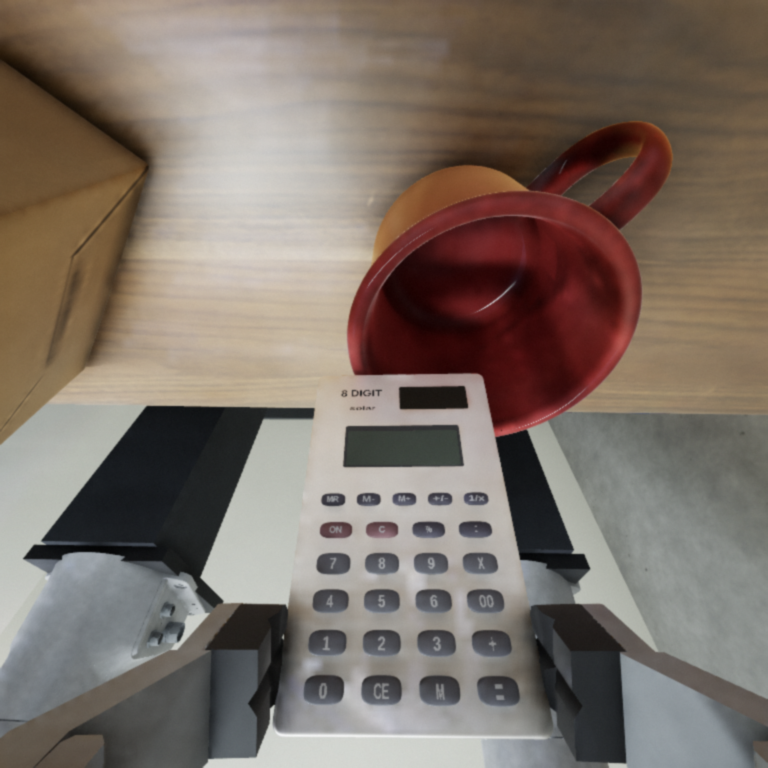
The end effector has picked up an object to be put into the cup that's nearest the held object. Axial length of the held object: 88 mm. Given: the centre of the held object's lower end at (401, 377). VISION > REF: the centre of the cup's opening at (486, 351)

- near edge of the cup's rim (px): (477, 217)
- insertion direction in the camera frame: [0.02, -0.66, 0.75]
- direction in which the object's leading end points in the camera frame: [0.02, -0.82, 0.57]
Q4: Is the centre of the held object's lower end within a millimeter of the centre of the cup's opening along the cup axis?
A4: yes
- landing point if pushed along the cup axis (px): (401, 376)
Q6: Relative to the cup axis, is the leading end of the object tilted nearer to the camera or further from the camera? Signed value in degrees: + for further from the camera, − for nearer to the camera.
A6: -14
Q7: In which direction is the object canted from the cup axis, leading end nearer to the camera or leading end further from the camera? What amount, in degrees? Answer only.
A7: nearer, 14°
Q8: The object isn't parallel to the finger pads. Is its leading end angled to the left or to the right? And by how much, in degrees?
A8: right, 1°
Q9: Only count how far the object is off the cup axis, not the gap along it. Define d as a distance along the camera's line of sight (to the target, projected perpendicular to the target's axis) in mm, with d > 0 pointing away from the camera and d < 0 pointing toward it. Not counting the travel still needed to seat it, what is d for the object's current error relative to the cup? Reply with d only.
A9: 4.0
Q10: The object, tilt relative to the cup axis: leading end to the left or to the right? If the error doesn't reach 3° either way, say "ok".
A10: right
